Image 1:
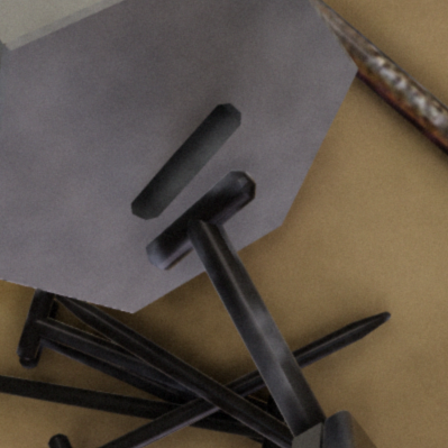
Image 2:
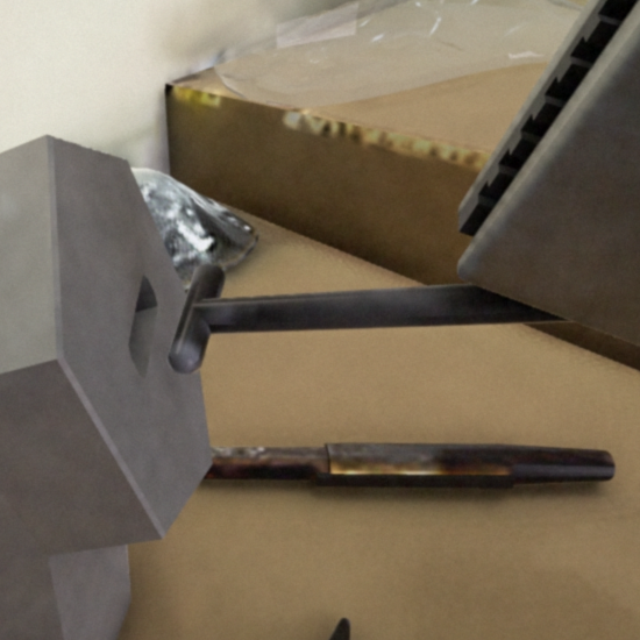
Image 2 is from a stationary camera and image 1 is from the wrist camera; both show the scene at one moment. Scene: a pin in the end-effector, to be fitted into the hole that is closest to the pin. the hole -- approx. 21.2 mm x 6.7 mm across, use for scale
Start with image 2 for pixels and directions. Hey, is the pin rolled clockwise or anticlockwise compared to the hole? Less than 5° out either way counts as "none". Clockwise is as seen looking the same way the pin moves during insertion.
anticlockwise
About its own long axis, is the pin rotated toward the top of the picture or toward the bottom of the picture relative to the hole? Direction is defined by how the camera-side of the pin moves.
down
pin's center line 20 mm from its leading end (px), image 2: [324, 311]
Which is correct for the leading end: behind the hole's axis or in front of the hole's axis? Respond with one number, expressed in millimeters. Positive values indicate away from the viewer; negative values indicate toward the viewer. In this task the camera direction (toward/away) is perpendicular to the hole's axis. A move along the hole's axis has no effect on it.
-3
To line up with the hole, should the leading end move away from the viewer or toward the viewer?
away
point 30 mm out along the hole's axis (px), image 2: [346, 269]
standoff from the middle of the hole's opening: 7 mm
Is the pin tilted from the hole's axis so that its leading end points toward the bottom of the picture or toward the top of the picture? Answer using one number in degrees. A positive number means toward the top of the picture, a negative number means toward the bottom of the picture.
12
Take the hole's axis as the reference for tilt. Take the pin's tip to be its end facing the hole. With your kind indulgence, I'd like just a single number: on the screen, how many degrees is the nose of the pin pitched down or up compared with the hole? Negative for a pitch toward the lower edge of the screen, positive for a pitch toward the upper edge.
+12°
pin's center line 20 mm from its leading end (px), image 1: [257, 329]
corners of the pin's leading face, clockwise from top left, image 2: [192, 260], [200, 281], [170, 380], [160, 359]
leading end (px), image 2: [182, 317]
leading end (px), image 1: [192, 208]
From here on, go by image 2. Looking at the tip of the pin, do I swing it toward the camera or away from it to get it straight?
Toward
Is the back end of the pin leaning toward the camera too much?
Yes
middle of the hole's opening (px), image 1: [186, 163]
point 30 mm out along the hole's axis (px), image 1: [310, 309]
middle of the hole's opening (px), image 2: [144, 323]
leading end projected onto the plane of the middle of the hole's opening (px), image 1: [166, 176]
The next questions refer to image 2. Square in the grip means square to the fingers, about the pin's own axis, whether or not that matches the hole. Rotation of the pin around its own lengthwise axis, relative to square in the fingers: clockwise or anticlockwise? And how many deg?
anticlockwise, 10°
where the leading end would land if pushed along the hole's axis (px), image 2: [138, 329]
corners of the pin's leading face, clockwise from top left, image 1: [136, 246], [232, 161], [250, 167], [157, 249]
